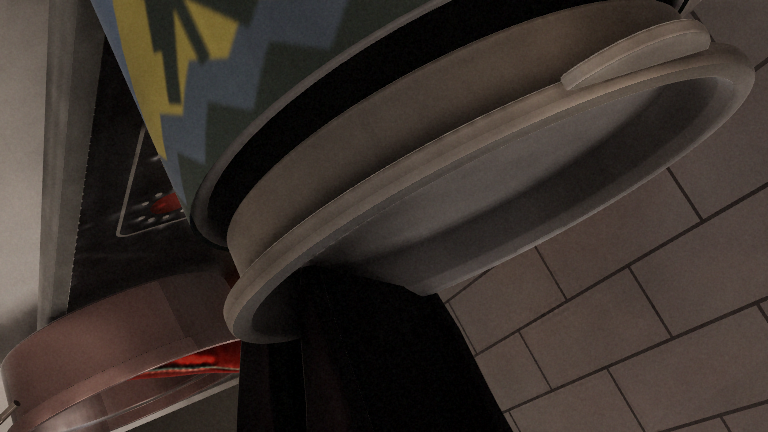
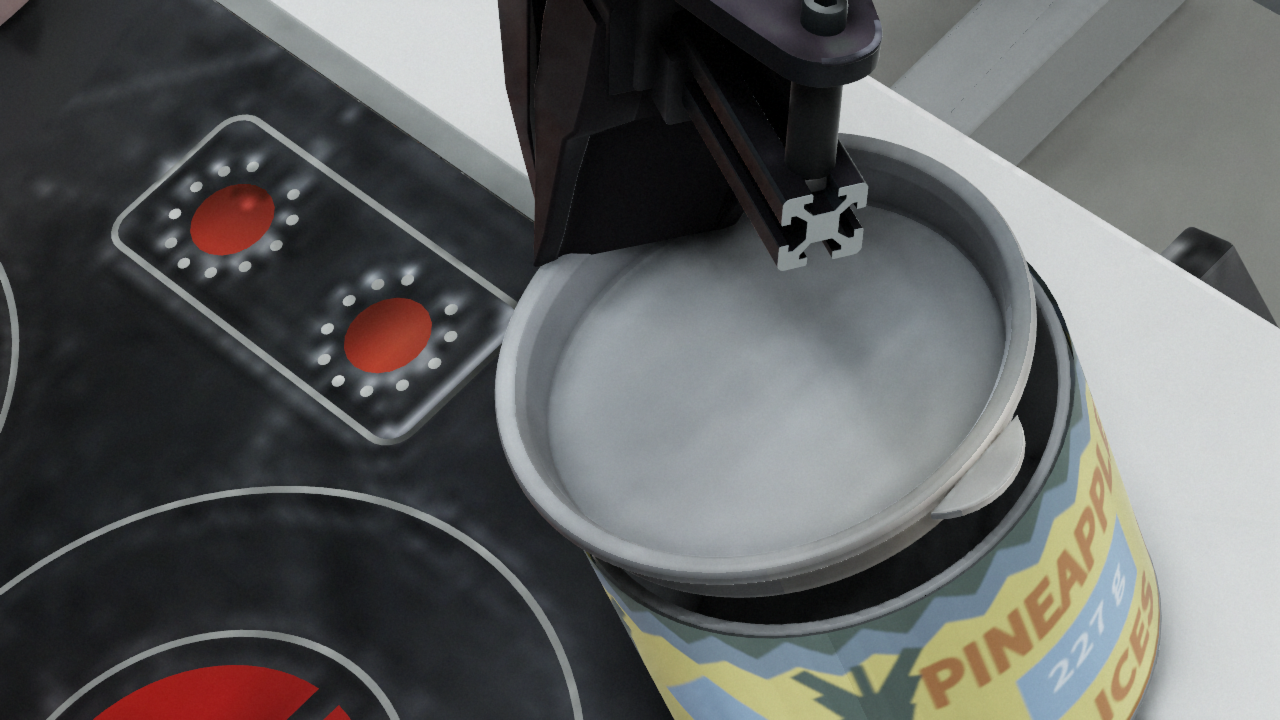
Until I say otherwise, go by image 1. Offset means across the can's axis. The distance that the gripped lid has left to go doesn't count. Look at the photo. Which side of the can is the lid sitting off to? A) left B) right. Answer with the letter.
A
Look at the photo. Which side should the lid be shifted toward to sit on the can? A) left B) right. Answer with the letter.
B
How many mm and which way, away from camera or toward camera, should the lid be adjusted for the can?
3 mm toward the camera.
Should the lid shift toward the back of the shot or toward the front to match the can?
Toward the front
